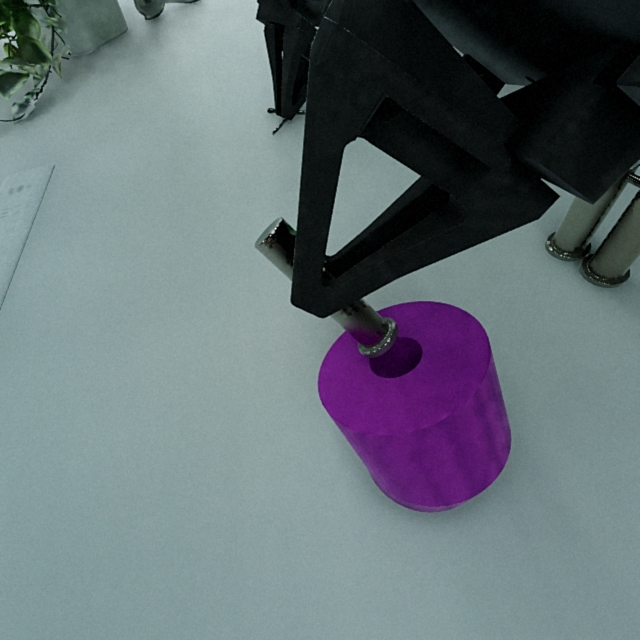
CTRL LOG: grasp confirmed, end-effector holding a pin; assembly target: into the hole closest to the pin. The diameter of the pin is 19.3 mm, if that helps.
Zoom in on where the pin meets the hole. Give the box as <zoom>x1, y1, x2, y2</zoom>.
<zoom>190, 200, 470, 480</zoom>
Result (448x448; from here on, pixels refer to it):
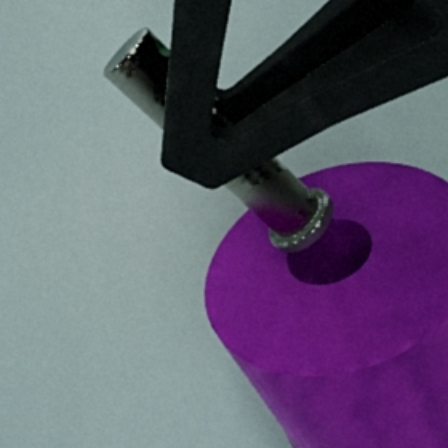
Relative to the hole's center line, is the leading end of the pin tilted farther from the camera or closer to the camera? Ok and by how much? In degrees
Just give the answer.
Closer, 4 degrees
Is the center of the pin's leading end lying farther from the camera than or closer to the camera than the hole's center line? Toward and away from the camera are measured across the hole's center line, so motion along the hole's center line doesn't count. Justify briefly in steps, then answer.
Leading end at [304, 223], hole at [328, 250]
Gap along the axis ≈ 4.8 mm
Pushed straight in, it lands at [310, 235]
Its miss has a component of 20.6 px farther from the camera
Scale that way ≈ 2.58 px/mm
Offset = 20.6 / 2.58 = 8.0 mm
Answer: Farther
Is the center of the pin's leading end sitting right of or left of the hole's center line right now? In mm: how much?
Left, 2.5 mm
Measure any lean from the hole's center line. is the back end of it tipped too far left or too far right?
left
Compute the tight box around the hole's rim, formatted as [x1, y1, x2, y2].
[286, 219, 372, 284]
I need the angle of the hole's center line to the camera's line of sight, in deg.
47 degrees
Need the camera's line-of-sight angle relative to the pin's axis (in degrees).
56 degrees
